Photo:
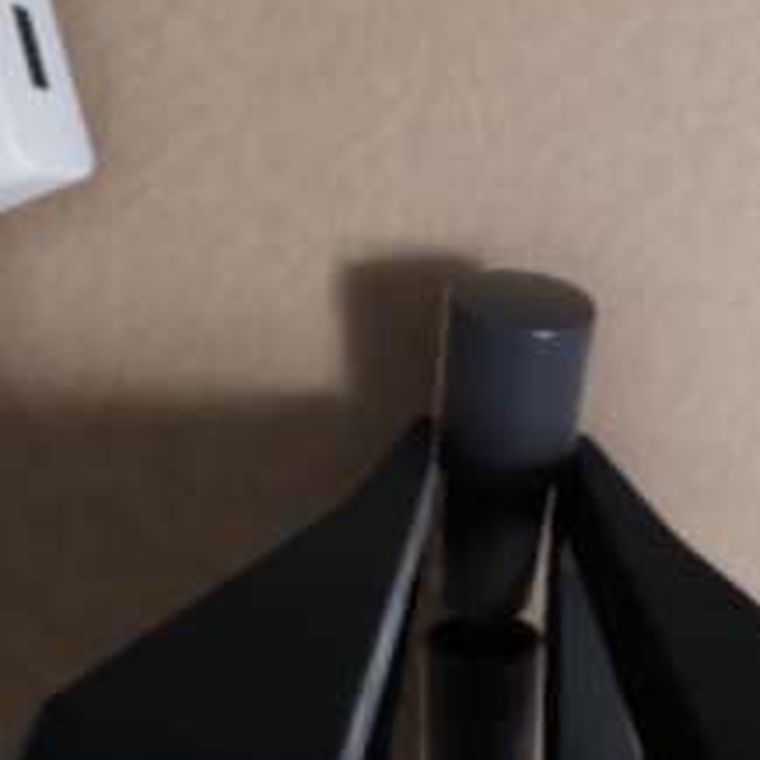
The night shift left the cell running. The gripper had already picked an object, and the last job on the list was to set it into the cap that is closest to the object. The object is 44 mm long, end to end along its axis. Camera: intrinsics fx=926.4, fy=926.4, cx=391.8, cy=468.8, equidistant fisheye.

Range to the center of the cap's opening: 13.2 cm
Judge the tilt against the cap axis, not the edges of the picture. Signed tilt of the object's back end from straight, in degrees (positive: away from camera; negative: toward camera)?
-17°
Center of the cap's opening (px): [481, 636]
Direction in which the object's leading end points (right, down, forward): [-0.05, 0.83, 0.56]
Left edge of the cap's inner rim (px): [426, 635]
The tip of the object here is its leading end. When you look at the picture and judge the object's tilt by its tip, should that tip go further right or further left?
The tip should go further right.
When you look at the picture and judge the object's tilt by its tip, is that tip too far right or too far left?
The tip is too far left.
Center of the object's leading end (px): [483, 589]
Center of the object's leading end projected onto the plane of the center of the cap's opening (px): [482, 636]
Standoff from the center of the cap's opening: 7 mm
